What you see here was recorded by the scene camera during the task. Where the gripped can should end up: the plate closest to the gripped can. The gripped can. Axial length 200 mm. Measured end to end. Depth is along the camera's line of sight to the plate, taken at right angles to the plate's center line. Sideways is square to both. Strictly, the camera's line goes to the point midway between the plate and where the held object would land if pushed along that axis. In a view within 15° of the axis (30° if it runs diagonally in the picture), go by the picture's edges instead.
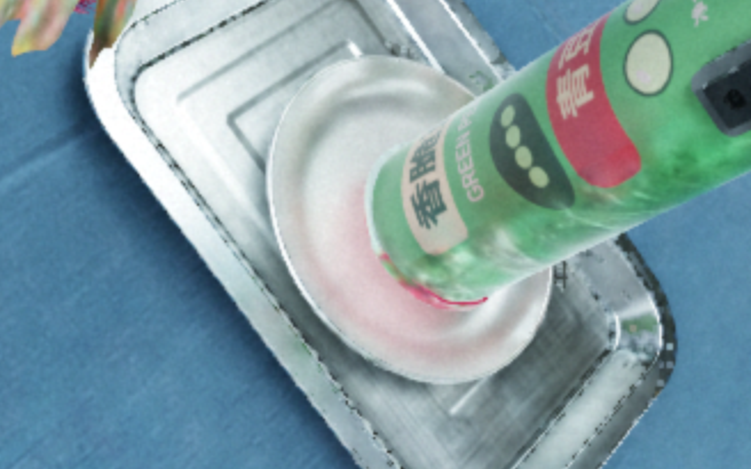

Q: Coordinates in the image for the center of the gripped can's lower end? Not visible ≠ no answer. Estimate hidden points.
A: (436, 226)
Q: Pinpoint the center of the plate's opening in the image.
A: (421, 213)
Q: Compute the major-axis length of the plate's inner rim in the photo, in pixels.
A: 335 px
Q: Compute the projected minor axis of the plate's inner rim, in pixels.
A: 250 px
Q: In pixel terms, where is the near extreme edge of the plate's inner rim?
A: (302, 281)
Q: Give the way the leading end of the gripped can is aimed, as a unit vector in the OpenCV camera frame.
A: [-0.59, 0.32, 0.74]
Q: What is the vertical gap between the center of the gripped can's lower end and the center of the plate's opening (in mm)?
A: 3.4 mm
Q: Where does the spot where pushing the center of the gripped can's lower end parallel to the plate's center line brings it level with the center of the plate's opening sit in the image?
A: (431, 228)
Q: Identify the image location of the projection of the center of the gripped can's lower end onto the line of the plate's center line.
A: (425, 210)
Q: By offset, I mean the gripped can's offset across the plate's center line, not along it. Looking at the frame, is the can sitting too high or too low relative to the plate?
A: Too low
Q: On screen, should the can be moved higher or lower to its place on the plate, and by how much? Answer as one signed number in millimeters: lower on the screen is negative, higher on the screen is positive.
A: +7.6 mm
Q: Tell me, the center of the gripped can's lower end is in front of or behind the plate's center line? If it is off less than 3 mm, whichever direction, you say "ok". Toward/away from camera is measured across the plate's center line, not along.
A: ok
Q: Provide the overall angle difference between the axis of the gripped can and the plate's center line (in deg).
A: 0°
